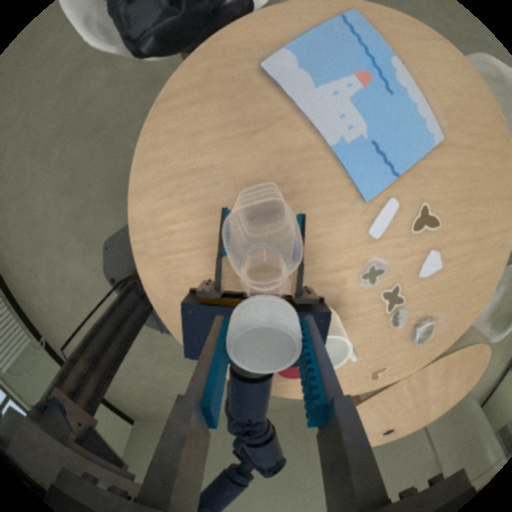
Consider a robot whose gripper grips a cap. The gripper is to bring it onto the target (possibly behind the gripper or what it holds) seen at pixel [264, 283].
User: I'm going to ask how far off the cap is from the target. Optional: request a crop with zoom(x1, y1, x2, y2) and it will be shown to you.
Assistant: zoom(190, 250, 340, 400)
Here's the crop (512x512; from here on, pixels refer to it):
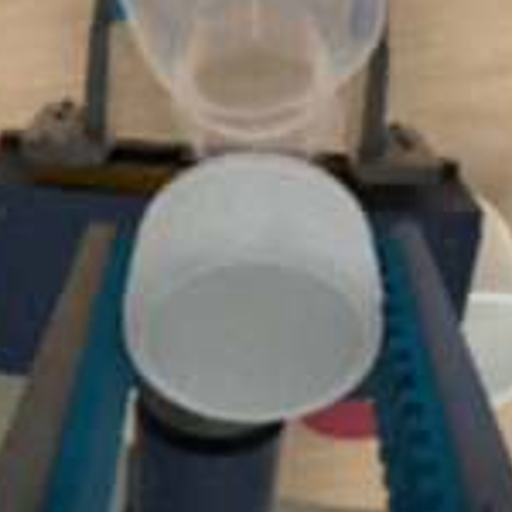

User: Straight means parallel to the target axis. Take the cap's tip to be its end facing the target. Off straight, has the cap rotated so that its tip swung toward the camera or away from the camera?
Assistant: Away from the camera
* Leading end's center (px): [254, 242]
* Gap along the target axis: 23.7 mm
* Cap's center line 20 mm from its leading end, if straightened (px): [254, 346]
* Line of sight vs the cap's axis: 36°

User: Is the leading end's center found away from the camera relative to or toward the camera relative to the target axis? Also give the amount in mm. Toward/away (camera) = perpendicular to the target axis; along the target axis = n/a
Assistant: Away, 7.4 mm

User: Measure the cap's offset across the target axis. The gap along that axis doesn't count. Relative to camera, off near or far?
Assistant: Far
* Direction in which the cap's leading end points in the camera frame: [0.03, -0.33, 0.94]
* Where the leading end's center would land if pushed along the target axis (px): [253, 149]
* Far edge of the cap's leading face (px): [254, 323]
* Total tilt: 5°
